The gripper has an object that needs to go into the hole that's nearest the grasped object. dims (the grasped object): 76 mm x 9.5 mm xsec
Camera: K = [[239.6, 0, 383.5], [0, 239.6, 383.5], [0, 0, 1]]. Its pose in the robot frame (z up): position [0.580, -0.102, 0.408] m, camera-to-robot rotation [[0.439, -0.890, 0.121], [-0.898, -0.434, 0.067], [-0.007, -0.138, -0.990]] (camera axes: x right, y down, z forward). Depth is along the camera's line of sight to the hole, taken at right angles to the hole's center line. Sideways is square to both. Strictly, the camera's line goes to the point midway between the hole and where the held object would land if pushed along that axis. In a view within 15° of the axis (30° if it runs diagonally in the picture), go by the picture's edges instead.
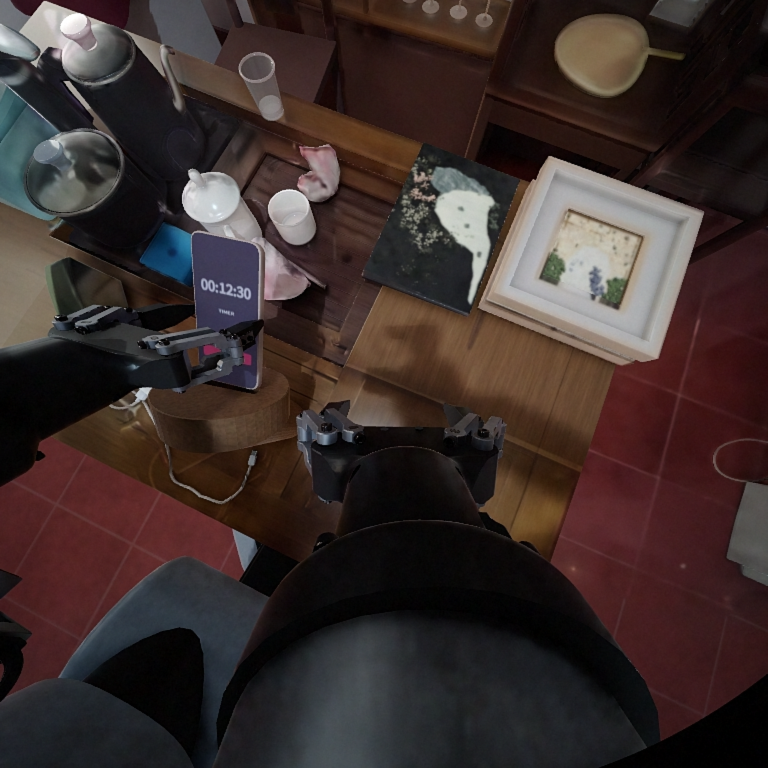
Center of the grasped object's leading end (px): (231, 383)
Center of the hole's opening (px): (227, 385)
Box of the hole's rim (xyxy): [193, 377, 260, 394]
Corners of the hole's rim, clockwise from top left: (193, 381), (201, 377), (260, 390), (255, 394)
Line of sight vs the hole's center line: 63°
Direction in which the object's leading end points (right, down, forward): [-0.20, 0.92, 0.34]
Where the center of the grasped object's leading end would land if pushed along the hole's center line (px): (231, 386)
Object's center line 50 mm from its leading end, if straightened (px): (226, 344)
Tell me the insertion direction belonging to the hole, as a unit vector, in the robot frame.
[-0.81, -0.21, -0.54]
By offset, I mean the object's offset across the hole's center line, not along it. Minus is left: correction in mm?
-3.9 mm
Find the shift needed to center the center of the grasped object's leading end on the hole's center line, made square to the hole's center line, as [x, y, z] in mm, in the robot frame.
[-1.3, 4.8, 0.0]
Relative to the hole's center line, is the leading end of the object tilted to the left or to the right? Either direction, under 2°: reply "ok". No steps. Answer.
Left
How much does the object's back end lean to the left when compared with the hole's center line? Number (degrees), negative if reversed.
-4
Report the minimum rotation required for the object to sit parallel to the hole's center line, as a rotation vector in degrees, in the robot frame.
[1, -5, 1]
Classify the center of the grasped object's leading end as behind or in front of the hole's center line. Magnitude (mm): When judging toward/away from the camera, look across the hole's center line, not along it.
Can't tell exactly from this view: probably between 5.0 mm in front and 6.0 mm behind. A closer look or another angle would help.
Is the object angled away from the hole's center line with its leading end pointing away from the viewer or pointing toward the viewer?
Toward
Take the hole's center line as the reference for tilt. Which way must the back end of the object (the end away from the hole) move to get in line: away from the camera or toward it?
Toward it
